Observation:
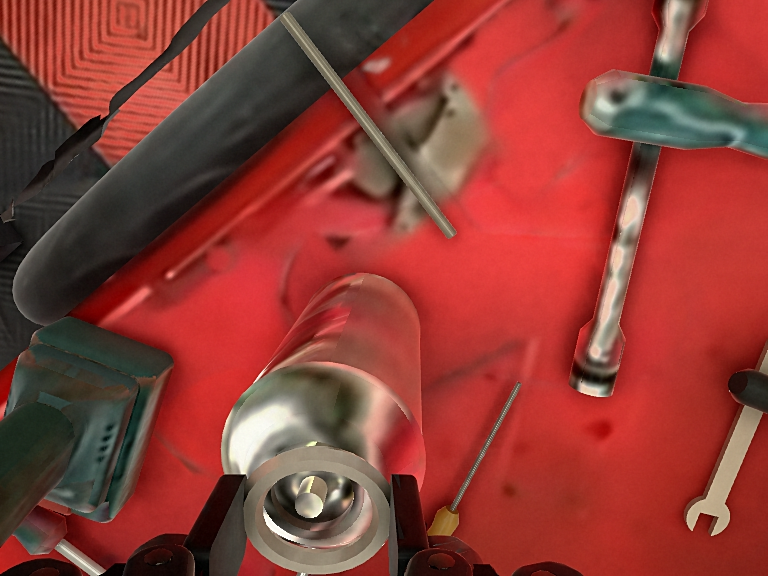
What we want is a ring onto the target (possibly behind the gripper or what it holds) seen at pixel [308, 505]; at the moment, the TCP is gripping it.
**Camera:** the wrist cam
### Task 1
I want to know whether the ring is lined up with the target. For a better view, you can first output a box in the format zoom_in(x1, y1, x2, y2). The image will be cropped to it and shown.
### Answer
zoom_in(200, 356, 420, 576)
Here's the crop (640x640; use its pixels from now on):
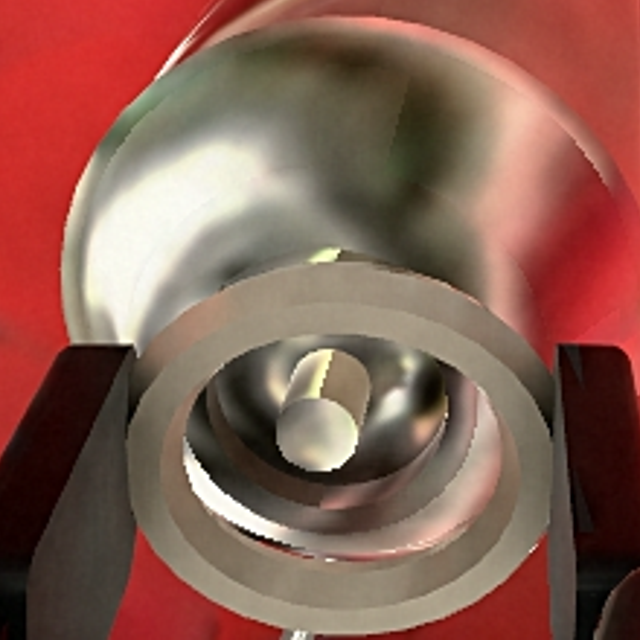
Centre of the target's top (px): (316, 434)
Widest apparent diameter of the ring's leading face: 438 px
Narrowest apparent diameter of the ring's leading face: 339 px
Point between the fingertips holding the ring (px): (345, 443)
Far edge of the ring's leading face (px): (296, 588)
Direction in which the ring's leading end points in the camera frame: [-0.02, -0.39, 0.92]
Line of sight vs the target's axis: 34°
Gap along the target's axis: 6.4 mm
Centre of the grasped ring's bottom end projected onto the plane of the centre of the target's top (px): (356, 393)
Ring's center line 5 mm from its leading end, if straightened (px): (337, 464)
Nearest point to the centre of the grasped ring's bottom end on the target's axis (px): (304, 474)

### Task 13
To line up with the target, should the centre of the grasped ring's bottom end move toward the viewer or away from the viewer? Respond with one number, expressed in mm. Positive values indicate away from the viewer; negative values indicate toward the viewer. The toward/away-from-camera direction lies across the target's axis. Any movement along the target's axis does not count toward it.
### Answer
5.5

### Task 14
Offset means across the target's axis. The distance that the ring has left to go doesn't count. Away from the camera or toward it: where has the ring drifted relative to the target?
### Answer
Toward it

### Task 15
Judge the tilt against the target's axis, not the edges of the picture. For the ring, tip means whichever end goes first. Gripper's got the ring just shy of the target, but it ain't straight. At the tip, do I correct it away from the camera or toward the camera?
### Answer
Away

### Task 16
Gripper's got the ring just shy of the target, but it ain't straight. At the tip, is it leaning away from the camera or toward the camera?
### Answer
Toward
